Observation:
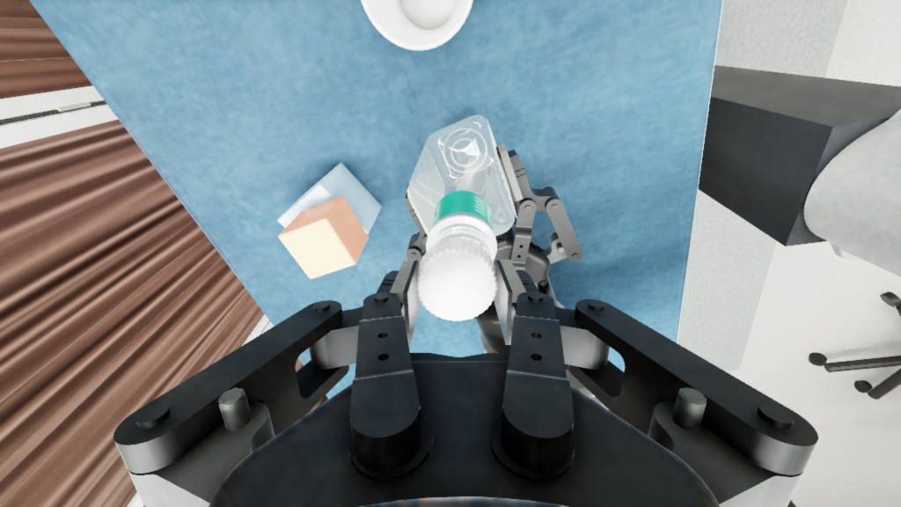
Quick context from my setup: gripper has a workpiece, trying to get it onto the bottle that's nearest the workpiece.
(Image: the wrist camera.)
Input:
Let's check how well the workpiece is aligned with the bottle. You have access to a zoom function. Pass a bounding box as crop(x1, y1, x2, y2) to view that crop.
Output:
crop(410, 210, 520, 320)
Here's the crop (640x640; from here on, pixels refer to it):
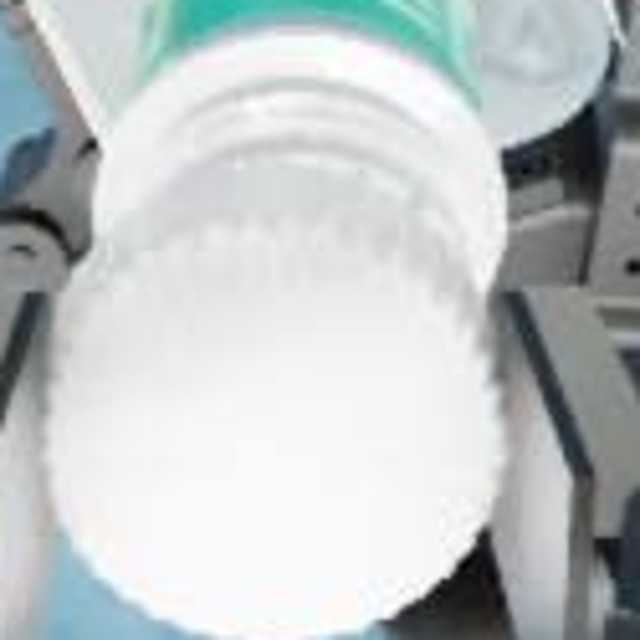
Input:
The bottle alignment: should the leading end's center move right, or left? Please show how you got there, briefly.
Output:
Leading end at [271, 370], bottle at [296, 309]
Gap along the axis ≈ 6.6 mm
Pushed straight on, it lands at [273, 324]
Its miss has a component of 22.4 px left
Scale that way ≈ 11.82 px/mm
Offset = 22.4 / 11.82 = 1.9 mm
Answer: Right
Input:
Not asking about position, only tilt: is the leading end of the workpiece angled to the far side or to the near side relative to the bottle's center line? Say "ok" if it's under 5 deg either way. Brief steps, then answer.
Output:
If it were straight, the workpiece would be seen about 36° from end-on
It's seen about 24° from end-on
Its rear end leans 36 - 24 = 12° to the near side, so its leading end points to the far side
Answer: Far side
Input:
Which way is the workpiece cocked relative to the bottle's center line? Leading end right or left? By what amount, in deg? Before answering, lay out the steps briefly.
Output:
Leading end at [271, 370]
10 mm back along its center line: [271, 422]
If it were straight, that would be at [268, 447]
The difference has a component of 2.5 px right
At about 12.91 px/mm, that's 2.5 / 12.91 = 0.2 mm
Its rear end leans asin(0.2 / 10) = 1° that way, so its leading end points left
Answer: 1 deg left
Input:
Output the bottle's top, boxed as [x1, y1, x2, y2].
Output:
[118, 155, 476, 448]
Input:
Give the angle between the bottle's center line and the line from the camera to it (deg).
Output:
35
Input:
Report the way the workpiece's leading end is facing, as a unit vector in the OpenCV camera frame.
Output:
[0.02, -0.35, 0.94]
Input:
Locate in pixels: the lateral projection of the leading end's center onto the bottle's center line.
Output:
[295, 355]
